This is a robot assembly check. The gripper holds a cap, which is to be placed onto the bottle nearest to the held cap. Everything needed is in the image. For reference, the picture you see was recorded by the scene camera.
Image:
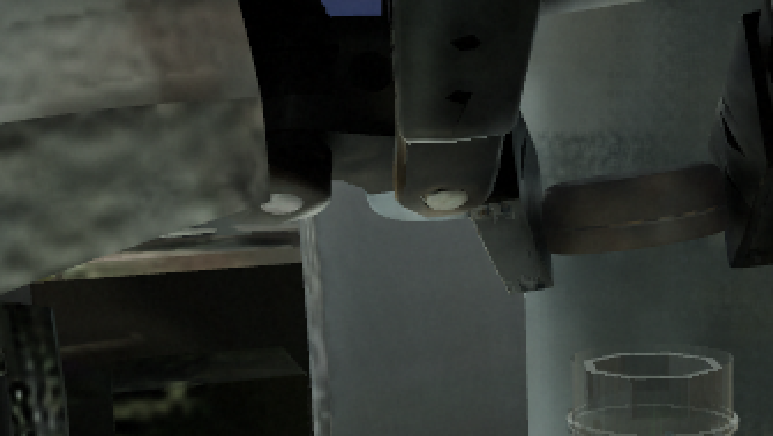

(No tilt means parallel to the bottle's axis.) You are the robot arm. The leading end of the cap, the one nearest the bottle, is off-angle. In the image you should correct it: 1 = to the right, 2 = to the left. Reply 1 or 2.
2

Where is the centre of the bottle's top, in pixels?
(651, 364)

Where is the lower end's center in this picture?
(637, 239)

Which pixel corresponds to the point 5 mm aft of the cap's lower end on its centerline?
(632, 205)

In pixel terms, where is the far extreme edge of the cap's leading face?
(637, 231)

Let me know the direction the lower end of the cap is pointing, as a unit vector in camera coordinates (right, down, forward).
[0.15, 0.98, 0.14]

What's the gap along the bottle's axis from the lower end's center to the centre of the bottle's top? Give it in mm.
19.1 mm

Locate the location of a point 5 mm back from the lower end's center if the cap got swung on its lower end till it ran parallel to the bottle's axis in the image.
(636, 205)

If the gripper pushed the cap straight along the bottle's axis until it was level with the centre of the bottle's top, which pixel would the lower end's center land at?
(638, 367)

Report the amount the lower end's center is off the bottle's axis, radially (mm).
3.0 mm
